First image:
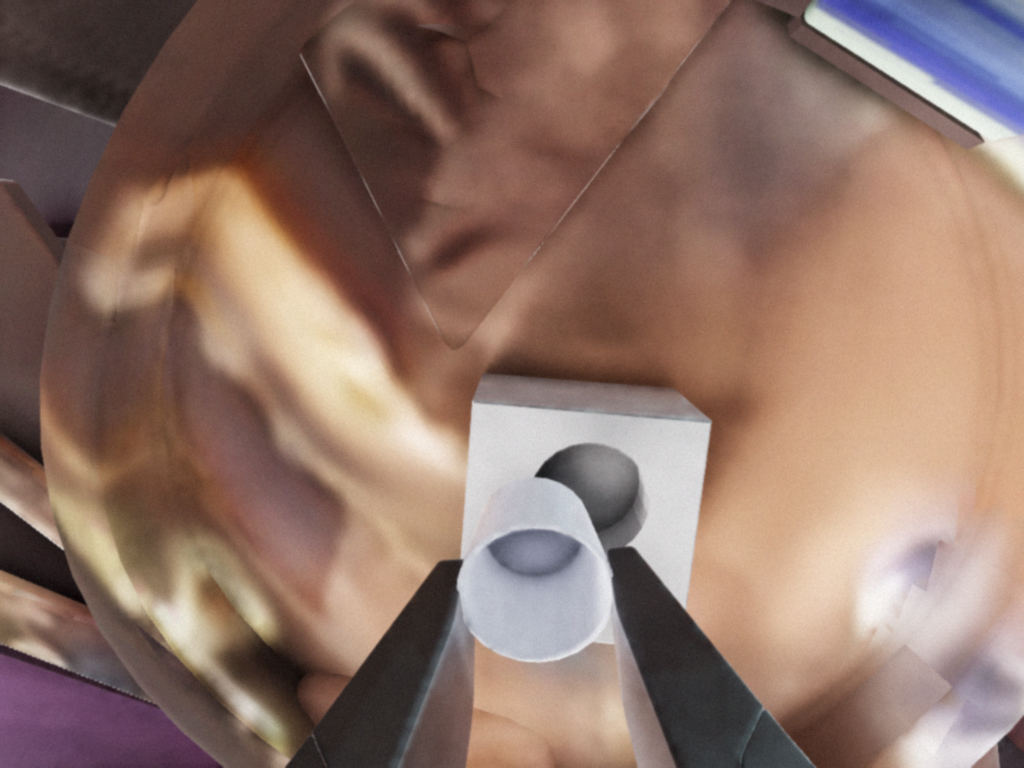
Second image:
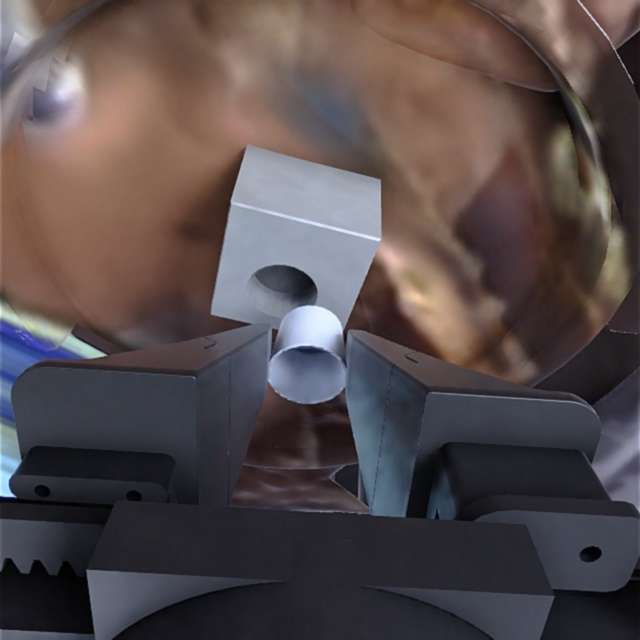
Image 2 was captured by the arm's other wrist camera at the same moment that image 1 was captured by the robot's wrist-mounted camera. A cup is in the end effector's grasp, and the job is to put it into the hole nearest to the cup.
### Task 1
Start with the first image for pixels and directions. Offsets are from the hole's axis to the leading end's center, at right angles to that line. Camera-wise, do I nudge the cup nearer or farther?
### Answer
farther
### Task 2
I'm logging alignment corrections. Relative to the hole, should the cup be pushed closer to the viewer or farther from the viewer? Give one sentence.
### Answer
It should be pushed farther from the viewer.
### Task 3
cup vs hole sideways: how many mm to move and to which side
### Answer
10.0 mm, right
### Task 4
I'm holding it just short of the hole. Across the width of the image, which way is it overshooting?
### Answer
To the left.
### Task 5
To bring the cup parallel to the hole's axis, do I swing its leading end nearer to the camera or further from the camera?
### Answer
further
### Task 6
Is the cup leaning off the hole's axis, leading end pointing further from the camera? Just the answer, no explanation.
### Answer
no
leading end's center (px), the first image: x=534, y=527
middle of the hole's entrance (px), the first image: x=589, y=501
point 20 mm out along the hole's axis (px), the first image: x=600, y=545
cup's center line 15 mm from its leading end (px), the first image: x=535, y=577
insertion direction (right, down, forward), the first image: [0.02, -0.17, 0.98]
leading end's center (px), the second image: x=311, y=329
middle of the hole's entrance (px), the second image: x=282, y=292
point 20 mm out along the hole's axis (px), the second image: x=274, y=339
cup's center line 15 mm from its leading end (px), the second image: x=308, y=364
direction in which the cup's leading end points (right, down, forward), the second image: [0.05, -0.62, 0.79]
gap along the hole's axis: 13.3 mm
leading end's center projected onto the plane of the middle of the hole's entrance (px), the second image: x=314, y=298
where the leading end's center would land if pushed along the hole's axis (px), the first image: x=533, y=499
